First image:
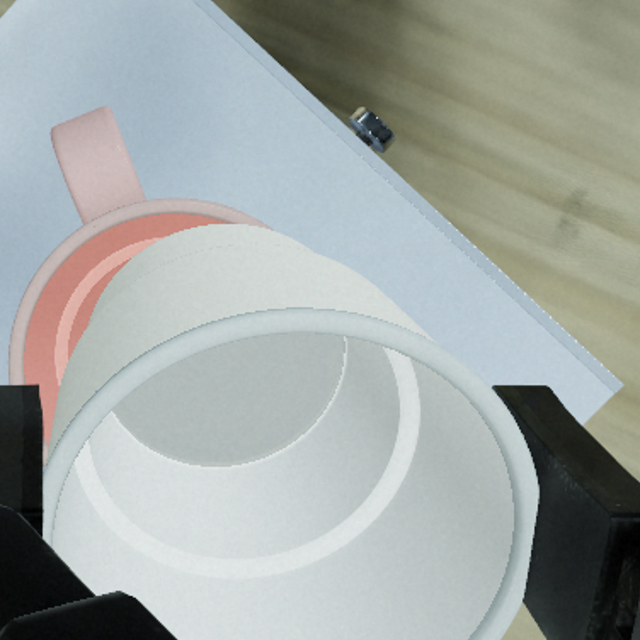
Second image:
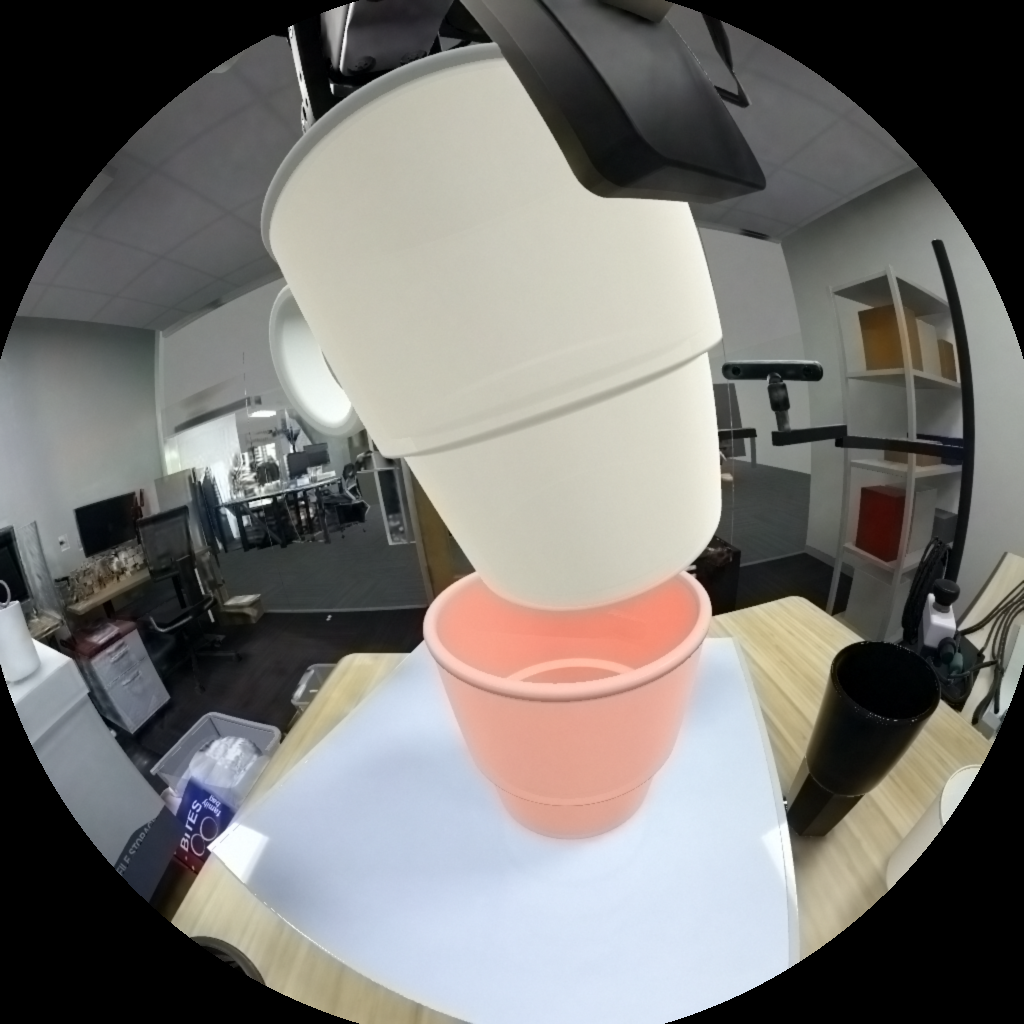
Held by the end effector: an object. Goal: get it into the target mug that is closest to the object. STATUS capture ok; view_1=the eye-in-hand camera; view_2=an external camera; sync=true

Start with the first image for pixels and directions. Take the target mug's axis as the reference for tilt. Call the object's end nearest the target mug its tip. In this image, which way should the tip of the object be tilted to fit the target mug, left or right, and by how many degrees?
Right, 5.4 degrees
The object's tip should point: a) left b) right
b
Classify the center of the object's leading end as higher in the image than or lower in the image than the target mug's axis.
higher
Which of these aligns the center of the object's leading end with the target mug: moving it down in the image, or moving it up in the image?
down
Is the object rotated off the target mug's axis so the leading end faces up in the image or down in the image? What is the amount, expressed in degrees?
19.3° up
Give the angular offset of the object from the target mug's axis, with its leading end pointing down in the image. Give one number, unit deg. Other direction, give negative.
-19.3
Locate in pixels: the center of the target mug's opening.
(173, 365)
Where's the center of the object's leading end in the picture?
(219, 352)
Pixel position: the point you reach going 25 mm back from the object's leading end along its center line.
(239, 412)
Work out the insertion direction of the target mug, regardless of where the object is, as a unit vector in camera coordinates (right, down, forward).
[0.10, -0.05, 0.99]
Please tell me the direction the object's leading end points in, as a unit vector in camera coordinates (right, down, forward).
[0.00, -0.38, 0.92]
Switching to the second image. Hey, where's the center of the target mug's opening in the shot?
(565, 597)
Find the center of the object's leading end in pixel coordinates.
(596, 524)
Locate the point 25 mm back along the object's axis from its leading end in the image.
(553, 398)
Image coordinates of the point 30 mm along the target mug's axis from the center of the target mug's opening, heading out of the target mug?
(554, 458)
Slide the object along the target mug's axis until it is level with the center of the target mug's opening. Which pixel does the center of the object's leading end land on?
(599, 606)
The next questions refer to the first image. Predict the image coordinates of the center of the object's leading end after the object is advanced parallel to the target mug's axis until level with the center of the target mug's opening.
(217, 348)
